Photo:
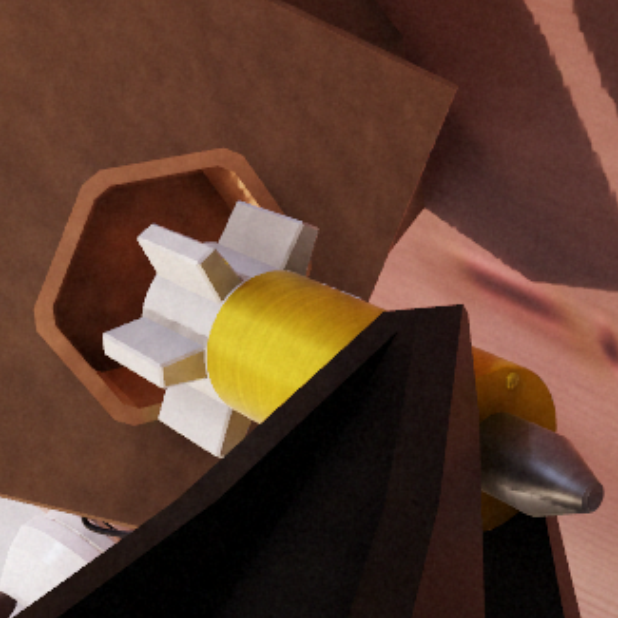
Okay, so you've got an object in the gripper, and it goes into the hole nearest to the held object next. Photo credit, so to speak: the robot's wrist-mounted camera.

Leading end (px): [202, 311]
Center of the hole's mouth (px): [178, 288]
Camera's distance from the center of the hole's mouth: 20.0 cm
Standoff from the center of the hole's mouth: 11 mm
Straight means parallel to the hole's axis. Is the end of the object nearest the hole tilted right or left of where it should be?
left
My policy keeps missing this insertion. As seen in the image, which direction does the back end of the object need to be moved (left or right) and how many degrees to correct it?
Left, 9 degrees
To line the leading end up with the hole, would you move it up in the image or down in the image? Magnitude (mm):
1 mm up
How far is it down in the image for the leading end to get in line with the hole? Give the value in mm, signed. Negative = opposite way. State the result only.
-1
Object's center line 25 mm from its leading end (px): [301, 358]
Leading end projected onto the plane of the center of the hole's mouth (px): [175, 292]
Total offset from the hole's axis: 1 mm
